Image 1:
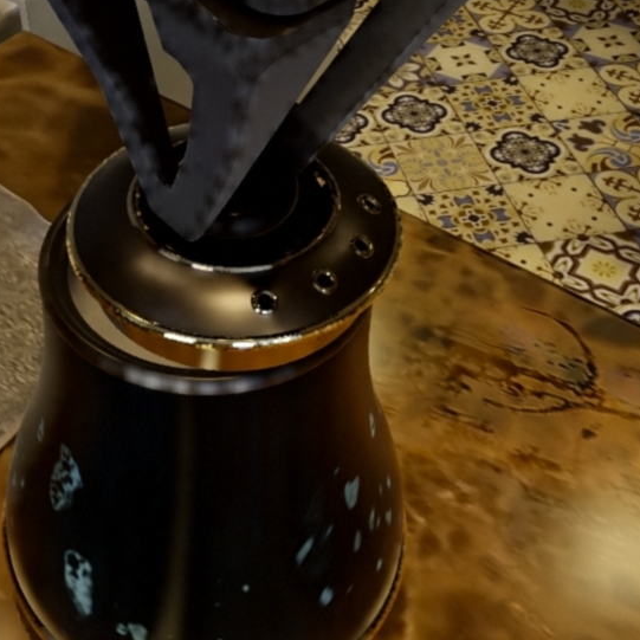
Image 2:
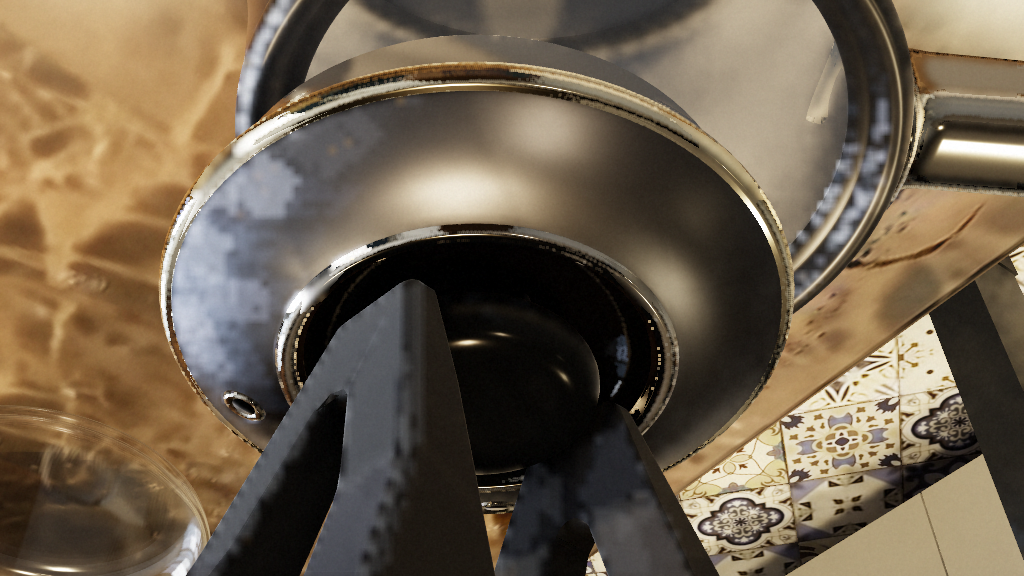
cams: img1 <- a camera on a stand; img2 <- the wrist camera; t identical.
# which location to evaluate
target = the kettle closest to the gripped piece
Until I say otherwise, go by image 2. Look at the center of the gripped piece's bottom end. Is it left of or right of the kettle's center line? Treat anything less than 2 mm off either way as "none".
Left
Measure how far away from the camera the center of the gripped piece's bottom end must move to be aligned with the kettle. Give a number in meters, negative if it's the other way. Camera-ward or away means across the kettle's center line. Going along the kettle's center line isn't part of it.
-0.0064
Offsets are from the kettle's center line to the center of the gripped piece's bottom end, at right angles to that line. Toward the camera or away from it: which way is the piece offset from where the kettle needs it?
Away
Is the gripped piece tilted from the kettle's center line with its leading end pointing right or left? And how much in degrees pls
0 degrees
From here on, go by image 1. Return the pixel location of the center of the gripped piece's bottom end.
[228, 264]
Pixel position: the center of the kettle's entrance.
[204, 251]
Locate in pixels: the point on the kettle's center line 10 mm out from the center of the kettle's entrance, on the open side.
[205, 222]
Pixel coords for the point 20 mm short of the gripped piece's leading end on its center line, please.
[232, 202]
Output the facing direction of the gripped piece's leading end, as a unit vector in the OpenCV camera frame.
[0.07, 0.60, 0.80]
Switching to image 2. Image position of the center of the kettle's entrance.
[574, 176]
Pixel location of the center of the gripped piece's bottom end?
[479, 253]
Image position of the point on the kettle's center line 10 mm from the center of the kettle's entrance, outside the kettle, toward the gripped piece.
[578, 224]
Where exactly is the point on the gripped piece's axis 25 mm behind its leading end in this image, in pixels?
[477, 394]
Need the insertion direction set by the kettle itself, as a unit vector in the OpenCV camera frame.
[-0.02, -0.70, 0.71]
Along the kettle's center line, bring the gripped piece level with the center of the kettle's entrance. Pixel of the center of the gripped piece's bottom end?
[479, 215]
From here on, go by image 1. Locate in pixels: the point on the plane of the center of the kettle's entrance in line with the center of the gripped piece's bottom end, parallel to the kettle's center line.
[227, 286]
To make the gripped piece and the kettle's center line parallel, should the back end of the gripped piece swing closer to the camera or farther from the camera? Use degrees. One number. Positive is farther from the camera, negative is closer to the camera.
0
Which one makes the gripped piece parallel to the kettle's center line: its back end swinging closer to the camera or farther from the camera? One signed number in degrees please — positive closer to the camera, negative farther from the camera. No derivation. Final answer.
0
